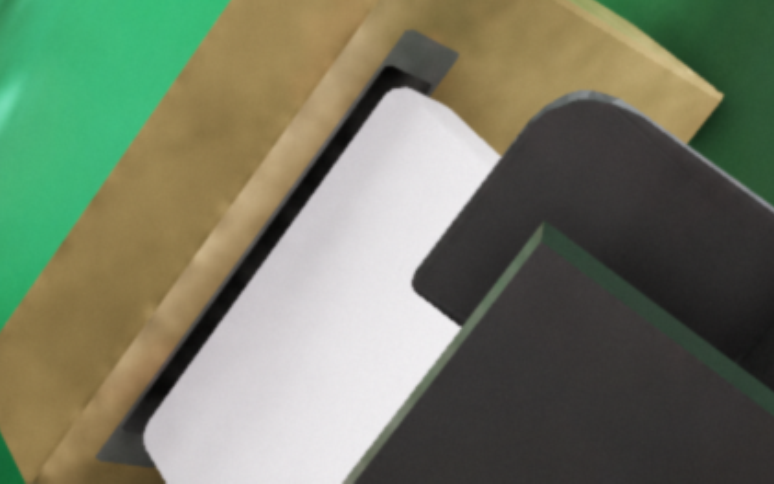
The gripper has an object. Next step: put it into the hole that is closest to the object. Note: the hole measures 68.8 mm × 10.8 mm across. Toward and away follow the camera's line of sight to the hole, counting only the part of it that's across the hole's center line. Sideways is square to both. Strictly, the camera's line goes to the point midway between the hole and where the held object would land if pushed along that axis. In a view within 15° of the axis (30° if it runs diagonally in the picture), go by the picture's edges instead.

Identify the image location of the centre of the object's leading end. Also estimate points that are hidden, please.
(283, 267)

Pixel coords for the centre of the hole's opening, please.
(274, 260)

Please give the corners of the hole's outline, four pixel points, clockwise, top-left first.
(387, 63), (433, 85), (171, 439), (119, 430)

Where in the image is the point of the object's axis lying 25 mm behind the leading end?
(374, 381)

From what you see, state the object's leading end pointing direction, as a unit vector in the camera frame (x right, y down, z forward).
[-0.50, -0.51, 0.70]

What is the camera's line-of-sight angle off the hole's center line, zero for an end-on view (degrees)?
51°

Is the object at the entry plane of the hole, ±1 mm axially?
yes

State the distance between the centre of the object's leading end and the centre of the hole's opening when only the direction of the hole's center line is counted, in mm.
0.7 mm

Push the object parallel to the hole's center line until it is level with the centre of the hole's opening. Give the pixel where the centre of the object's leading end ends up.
(280, 264)

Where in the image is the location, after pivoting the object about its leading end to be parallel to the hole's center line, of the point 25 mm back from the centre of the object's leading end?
(372, 383)

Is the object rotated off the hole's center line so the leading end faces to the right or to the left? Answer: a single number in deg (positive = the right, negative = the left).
-1

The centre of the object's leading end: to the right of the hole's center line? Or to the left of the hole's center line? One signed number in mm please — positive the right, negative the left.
0.4

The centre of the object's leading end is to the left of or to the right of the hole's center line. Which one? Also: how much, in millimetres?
right, 0.4 mm

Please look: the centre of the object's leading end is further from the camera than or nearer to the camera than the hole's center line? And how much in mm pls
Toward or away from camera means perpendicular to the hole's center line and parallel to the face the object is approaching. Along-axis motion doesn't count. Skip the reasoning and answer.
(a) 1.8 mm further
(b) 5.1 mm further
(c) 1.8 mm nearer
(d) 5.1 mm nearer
a

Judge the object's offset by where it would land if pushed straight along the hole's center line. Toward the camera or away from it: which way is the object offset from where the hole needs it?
Away
